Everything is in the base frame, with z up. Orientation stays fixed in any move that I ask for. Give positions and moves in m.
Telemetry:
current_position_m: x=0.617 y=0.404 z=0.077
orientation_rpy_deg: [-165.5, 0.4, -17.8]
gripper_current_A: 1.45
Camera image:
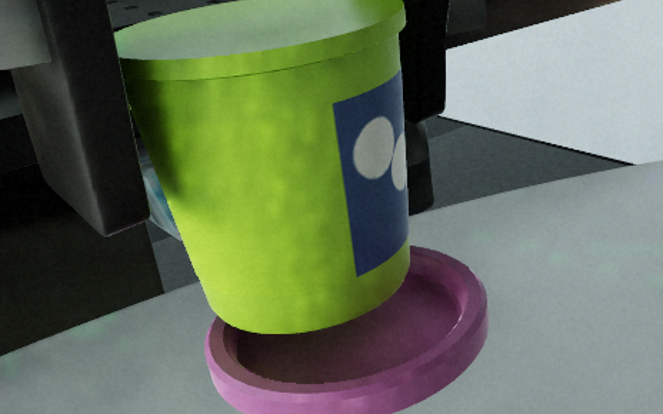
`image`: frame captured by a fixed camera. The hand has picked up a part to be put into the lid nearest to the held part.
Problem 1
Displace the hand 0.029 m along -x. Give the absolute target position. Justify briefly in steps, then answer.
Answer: Now at x=0.617 y=0.404 z=0.077
Move by x=-0.029 y=0.000 z=0.000
x: 0.617 - 0.029 = 0.588
y: 0.404 + 0.000 = 0.404
z: 0.077 + 0.000 = 0.077
Answer: x=0.588 y=0.404 z=0.077
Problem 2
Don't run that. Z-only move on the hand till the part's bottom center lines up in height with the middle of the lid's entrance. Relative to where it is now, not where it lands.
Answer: x=0.000 y=0.000 z=-0.002
